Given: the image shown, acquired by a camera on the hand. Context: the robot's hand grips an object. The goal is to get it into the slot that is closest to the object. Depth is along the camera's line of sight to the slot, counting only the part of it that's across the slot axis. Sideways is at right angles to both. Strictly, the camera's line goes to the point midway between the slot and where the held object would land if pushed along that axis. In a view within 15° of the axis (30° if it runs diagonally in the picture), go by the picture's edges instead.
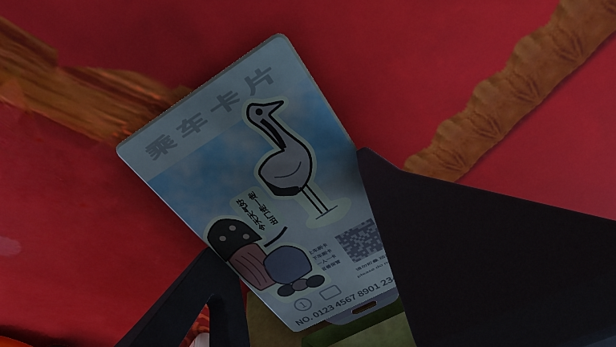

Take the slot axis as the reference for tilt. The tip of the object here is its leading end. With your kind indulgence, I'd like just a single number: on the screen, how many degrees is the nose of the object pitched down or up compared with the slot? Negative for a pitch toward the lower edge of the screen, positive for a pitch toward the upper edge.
-5°
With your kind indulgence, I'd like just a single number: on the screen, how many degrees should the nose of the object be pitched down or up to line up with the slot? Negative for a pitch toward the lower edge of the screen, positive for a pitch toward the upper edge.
+5°
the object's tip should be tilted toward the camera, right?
no
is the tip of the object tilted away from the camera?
no
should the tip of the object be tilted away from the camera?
yes
